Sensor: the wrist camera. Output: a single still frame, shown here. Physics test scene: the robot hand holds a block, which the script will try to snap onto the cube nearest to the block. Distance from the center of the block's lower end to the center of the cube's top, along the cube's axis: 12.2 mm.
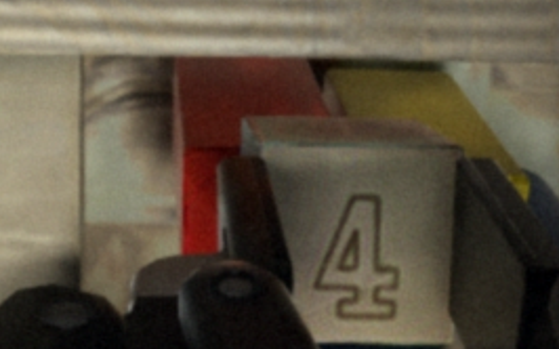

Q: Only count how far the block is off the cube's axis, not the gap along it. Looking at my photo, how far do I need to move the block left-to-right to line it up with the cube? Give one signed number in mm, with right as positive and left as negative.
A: -11 mm
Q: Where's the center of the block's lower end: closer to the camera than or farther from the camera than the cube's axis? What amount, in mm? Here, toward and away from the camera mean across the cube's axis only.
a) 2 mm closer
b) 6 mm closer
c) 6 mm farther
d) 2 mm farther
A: b
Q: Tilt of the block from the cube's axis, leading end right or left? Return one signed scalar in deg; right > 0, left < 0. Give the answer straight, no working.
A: -4
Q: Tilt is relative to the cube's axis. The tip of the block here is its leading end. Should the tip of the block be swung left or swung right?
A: It should be swung right.
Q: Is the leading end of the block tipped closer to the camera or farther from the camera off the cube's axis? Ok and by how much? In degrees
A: 13 deg farther
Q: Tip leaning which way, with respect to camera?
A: Away from the camera.
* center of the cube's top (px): (262, 221)
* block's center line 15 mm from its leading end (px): (342, 224)
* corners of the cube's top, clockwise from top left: (182, 147), (348, 146), (339, 291), (181, 292)
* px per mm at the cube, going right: 5.6
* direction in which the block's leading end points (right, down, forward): [0.02, -0.15, 0.99]
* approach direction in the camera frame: [0.01, -0.38, 0.93]
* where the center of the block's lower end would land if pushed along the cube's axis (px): (316, 173)
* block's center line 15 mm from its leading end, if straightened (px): (341, 246)
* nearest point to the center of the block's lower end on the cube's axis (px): (270, 253)
